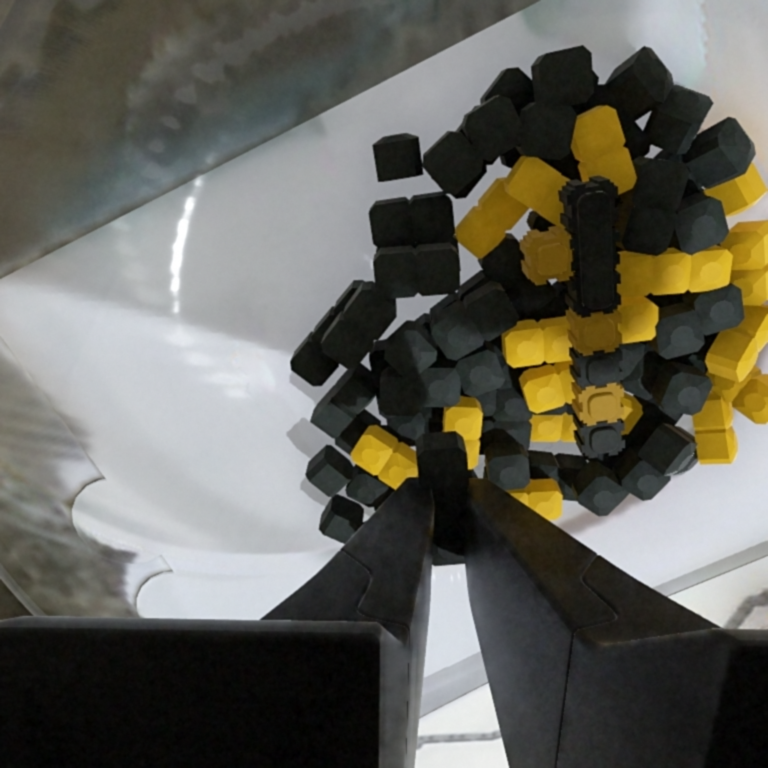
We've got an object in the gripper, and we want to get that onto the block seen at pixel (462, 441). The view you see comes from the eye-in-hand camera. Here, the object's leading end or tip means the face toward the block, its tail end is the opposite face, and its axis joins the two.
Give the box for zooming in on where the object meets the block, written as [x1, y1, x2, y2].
[280, 340, 530, 590]
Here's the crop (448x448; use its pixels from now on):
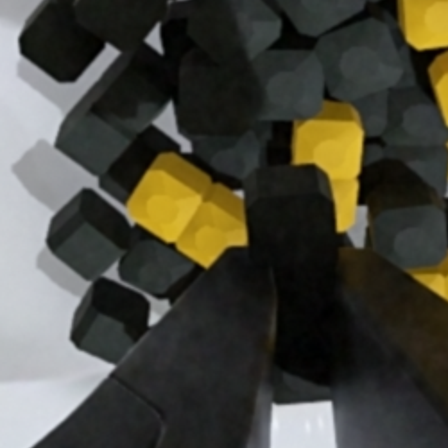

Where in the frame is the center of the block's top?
(326, 181)

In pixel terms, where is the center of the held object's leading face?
(293, 268)

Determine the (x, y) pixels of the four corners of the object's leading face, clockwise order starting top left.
(240, 169), (327, 161), (341, 361), (261, 367)

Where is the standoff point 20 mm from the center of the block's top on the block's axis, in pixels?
(345, 279)

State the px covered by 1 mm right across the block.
8.8

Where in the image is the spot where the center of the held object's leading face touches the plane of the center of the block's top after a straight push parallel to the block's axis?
(283, 186)

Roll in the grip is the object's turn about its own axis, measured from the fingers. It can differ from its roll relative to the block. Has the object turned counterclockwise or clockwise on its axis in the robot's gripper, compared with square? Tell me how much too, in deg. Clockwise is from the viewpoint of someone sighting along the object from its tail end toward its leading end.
Counterclockwise, 7 degrees

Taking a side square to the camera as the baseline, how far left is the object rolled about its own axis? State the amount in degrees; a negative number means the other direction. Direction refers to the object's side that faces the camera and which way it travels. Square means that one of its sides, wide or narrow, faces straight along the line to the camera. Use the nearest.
-3

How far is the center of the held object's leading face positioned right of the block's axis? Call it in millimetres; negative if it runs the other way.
-5

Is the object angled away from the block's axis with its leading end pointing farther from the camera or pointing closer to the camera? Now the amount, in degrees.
Farther, 3 degrees

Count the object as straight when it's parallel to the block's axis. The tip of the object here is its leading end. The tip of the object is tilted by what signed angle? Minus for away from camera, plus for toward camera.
-3°

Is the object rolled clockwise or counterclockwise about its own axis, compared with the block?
Counterclockwise

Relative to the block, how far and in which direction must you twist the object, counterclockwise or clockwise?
Twist it 8° clockwise.
